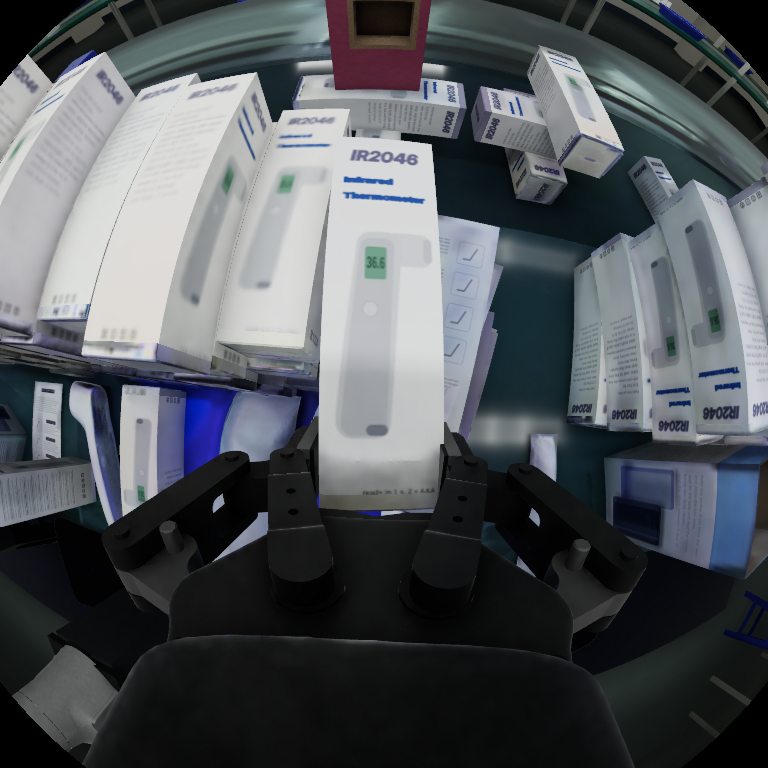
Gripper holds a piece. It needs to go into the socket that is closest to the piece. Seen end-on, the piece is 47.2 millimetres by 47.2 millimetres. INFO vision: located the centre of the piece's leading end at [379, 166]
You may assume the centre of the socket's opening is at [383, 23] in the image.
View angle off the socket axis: 23.0°
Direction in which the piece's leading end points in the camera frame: [0.01, -1.00, 0.08]

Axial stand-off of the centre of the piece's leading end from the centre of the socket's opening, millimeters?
Hard to tell at this size: probably 167 to 202 mm. A closer look would help.
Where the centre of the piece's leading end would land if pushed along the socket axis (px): [384, 37]
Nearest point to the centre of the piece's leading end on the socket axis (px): [377, 147]

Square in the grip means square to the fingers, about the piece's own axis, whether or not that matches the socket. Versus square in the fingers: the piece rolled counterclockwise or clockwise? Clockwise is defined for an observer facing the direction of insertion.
Clockwise

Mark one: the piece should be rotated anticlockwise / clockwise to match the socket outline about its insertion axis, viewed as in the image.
anticlockwise

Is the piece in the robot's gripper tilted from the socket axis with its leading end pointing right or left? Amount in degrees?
Left, 0.5°

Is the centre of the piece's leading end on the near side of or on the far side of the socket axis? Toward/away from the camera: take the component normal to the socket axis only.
Far side
